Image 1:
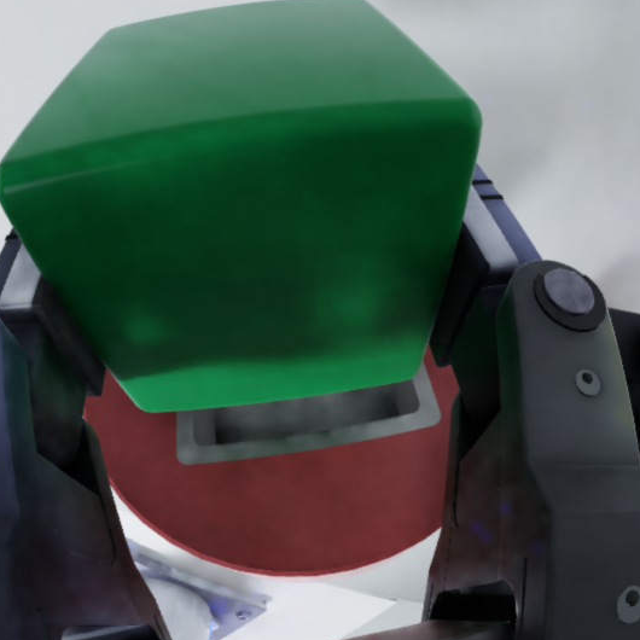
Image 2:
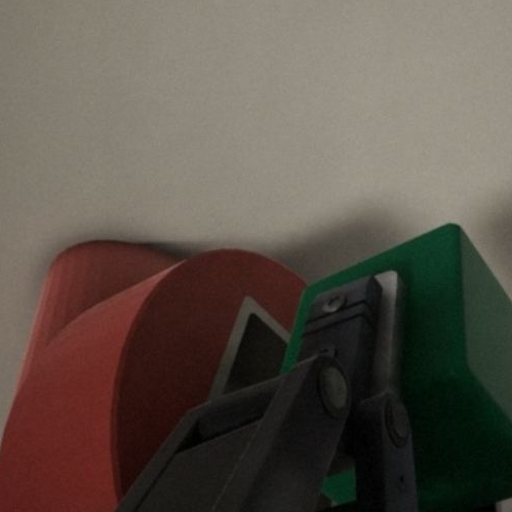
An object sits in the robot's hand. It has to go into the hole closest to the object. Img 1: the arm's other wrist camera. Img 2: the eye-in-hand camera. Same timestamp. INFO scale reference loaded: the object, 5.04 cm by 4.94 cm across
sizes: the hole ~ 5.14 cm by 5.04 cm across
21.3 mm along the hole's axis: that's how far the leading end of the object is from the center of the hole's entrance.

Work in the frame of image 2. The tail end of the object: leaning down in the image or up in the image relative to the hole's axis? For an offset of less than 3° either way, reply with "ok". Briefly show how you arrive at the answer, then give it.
Leading end at (337, 406)
50 mm back along its center line: (502, 343)
If it were straight, that would be at (502, 342)
The difference has a component of 1.7 px down in the image
At about 4.13 px/mm, that's 1.7 / 4.13 = 0.4 mm
Its tail end leans asin(0.4 / 50) = 0° that way
Final answer: ok

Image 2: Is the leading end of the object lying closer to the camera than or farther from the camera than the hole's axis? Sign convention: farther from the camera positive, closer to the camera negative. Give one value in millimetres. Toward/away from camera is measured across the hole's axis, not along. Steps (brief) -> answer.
Image 2: leading end at (337, 406), hole at (285, 427)
Image 1: leading end at (267, 292), hole at (293, 336)
Let g be the gap along the axis, d the offset away from image 2's camera, and s the offset downward in image 2
s ≈ -0.3 mm
In image 2 it looks 14.1 mm out along the axis: 0.8 g + 0.6 d = 14.1
In image 1 it looks -3.9 mm across the axis (right is positive): 0.73 d + 0.68 s = -3.9
Solving: g = 21.4 mm, d = -5.1 mm
Final answer: -5.1

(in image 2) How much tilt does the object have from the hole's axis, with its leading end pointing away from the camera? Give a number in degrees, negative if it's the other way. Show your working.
If it were straight, the object would be seen about 58° from end-on
It's seen about 58° from end-on
Its tail end leans 58 - 58 = 0°
Final answer: 0
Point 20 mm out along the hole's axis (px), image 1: (286, 282)
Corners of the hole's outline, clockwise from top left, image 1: (195, 274), (369, 249), (423, 411), (193, 447)
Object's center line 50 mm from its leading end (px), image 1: (228, 45)
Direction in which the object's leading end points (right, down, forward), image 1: [0.05, 0.70, 0.71]
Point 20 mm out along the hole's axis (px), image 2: (343, 405)
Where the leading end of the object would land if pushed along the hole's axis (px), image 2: (274, 431)
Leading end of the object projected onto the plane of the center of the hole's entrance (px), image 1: (279, 349)
